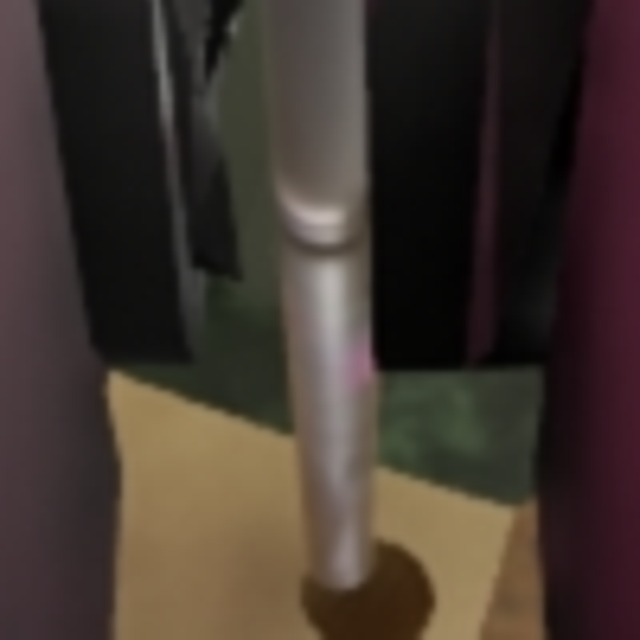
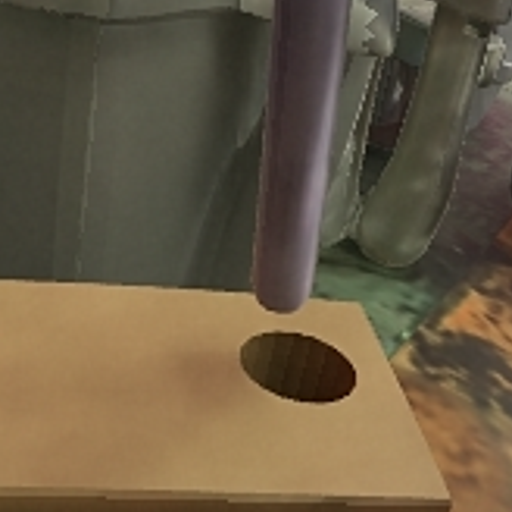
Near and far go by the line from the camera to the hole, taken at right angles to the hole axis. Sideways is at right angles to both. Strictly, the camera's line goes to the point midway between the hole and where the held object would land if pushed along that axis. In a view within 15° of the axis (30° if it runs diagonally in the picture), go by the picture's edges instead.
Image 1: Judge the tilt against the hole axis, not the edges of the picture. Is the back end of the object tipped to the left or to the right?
left

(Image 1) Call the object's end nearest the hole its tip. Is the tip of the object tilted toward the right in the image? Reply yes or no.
yes

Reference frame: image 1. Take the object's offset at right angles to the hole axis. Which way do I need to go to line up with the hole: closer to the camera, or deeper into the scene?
Deeper into the scene.

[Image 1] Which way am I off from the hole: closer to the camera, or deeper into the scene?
Closer to the camera.

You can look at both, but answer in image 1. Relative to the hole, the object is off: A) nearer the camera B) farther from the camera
A

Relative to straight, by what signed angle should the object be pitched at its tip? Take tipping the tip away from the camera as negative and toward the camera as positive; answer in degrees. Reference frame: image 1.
+12°

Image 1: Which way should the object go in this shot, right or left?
It should go right.

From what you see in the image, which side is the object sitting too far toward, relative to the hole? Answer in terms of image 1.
The left
